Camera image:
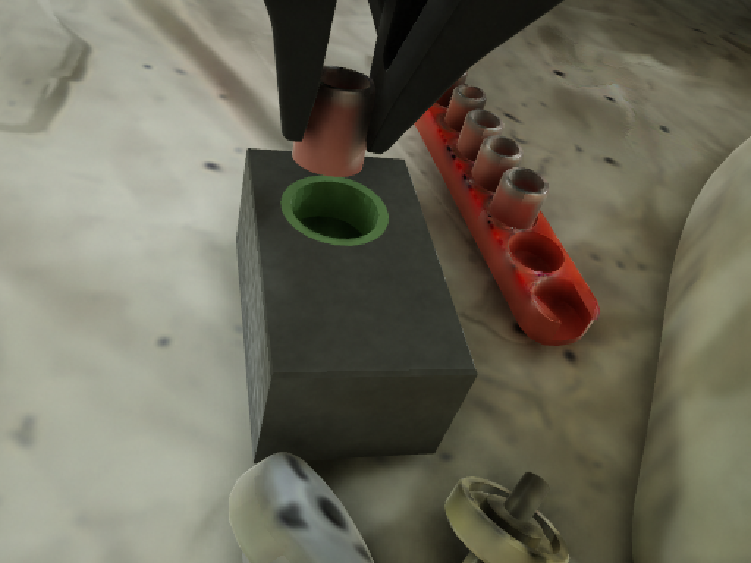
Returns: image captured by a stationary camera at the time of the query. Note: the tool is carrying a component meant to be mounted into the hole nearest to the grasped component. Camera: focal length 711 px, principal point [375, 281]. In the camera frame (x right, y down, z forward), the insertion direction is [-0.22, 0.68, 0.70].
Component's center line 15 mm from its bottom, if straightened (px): [342, 94]
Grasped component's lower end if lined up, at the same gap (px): [345, 169]
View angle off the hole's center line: 50.5°

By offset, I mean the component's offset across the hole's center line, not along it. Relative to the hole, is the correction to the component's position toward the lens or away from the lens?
Toward the lens

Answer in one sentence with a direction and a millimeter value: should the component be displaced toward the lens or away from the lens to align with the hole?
It should be displaced 1.5 mm toward the lens.
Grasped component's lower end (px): [327, 160]
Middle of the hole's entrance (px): [335, 208]
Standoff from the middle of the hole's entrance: 10.3 mm
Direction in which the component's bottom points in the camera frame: [-0.21, 0.80, 0.56]
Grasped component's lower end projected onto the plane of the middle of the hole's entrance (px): [318, 200]

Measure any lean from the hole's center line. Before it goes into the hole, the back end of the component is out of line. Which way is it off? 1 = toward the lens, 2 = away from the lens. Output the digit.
2

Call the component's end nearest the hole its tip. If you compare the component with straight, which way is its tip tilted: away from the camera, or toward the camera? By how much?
Toward the camera, 10.2 degrees

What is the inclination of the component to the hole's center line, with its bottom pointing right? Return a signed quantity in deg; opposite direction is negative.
1.5
